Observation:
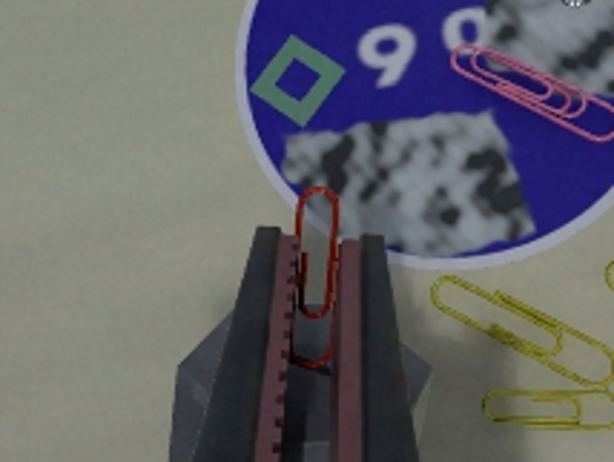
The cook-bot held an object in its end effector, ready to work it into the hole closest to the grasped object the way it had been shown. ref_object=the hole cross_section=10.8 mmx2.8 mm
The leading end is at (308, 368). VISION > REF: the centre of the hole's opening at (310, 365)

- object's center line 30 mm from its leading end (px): (322, 207)
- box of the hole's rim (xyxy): [282, 353, 337, 376]
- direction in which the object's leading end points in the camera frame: [-0.09, 0.98, 0.17]
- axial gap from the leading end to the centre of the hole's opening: 3.5 mm
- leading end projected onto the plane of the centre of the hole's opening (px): (306, 384)

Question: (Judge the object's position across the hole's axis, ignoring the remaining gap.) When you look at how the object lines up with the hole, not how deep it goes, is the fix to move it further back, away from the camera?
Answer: Yes

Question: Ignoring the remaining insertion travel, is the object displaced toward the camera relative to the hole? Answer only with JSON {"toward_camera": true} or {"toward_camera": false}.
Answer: {"toward_camera": true}

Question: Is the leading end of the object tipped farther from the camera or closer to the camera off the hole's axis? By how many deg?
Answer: closer, 9°

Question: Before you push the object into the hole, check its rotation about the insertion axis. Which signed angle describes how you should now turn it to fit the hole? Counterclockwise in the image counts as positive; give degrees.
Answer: -22°

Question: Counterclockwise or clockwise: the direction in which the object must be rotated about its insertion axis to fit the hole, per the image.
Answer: clockwise

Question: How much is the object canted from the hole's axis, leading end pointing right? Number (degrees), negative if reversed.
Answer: +4

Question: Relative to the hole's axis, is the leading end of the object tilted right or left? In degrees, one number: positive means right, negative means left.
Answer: +4
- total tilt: 10°
